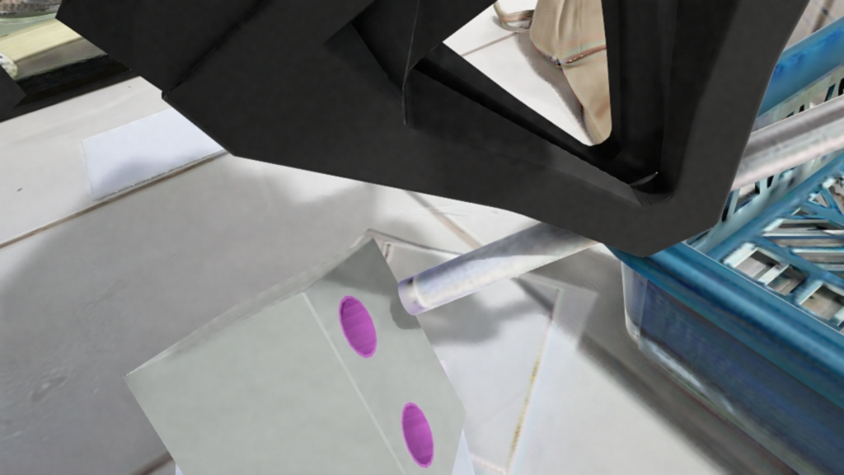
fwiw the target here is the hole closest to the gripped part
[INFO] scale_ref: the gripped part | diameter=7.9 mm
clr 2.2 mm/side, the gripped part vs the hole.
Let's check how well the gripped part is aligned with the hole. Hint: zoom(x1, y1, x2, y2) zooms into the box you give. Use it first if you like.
zoom(280, 170, 550, 440)
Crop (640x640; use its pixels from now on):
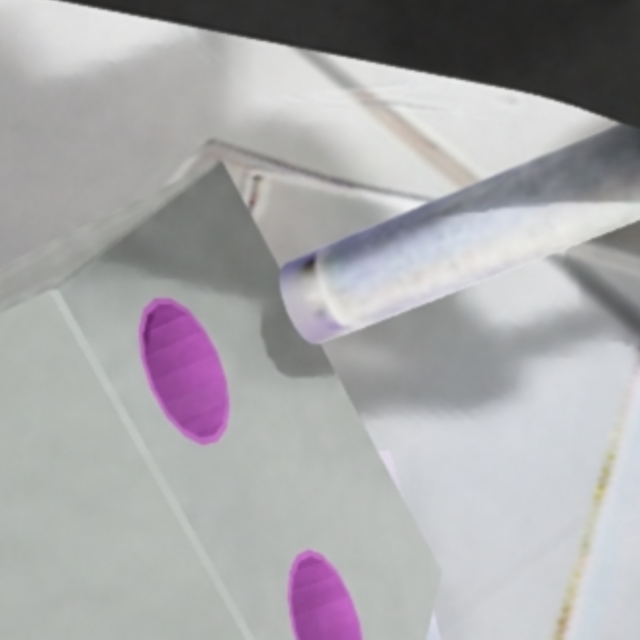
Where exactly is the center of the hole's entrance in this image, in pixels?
[186, 369]
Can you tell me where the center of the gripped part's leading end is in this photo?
[301, 303]
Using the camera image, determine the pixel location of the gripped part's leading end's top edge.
[285, 262]
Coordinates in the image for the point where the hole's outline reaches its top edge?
[159, 304]
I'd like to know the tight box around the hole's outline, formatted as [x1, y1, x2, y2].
[143, 304, 225, 437]
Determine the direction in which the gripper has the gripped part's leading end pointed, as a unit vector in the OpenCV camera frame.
[-0.87, 0.39, 0.31]
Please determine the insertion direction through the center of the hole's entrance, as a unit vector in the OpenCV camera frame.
[-0.86, 0.41, 0.30]
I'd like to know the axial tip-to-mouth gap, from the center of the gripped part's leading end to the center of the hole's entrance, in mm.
10.5
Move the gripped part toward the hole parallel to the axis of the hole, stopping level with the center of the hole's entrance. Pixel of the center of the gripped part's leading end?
[204, 345]
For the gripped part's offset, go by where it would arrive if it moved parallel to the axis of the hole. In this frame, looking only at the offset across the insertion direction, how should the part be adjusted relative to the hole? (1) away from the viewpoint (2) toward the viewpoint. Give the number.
2
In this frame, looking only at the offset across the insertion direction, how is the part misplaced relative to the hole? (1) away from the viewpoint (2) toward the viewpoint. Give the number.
1
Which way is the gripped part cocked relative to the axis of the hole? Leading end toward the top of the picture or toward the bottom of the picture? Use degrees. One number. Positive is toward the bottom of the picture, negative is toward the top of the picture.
-1.3
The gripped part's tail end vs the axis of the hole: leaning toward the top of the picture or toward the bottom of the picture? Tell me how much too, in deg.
1.3 deg down
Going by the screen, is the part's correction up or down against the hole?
The correction is down on the screen.
